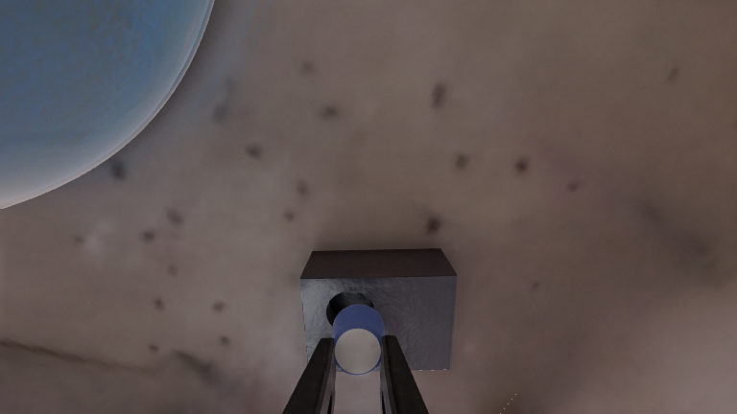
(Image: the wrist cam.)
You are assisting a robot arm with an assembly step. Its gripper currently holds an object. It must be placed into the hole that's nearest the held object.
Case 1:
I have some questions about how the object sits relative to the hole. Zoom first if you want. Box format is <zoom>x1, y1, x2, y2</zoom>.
<zoom>280, 250, 420, 390</zoom>
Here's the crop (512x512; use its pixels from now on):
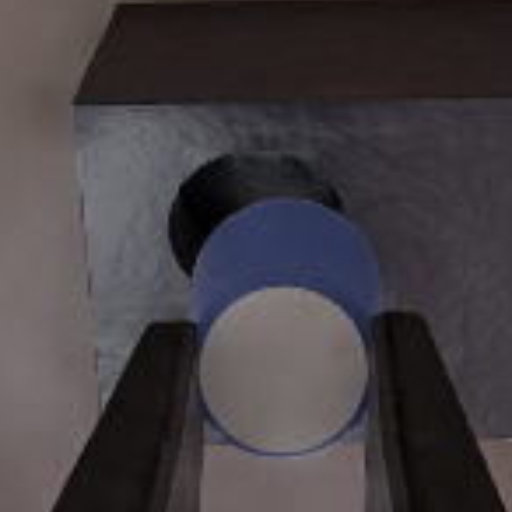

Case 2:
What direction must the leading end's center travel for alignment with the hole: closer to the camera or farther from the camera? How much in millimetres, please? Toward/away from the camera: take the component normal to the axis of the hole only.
Farther, 2 mm

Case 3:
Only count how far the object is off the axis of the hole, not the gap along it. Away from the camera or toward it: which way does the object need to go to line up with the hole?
away

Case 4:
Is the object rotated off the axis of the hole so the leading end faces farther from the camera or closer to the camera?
Farther

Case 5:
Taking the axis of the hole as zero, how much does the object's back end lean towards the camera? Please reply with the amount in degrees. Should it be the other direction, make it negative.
14

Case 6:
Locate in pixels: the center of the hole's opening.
(257, 229)

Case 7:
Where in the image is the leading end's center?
(286, 290)

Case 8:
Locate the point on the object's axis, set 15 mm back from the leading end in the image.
(283, 367)

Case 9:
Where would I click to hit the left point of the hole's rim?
(167, 223)

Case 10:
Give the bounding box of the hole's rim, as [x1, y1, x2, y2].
[167, 149, 346, 305]

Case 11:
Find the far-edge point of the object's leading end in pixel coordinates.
(279, 384)

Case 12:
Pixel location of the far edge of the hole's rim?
(252, 305)

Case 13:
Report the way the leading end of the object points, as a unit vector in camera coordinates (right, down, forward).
[-0.02, -0.02, 1.00]

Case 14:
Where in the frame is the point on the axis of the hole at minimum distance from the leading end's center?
(249, 307)

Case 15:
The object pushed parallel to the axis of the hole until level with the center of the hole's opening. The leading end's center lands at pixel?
(289, 214)

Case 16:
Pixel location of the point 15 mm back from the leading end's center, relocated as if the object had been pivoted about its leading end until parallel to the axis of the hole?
(281, 403)
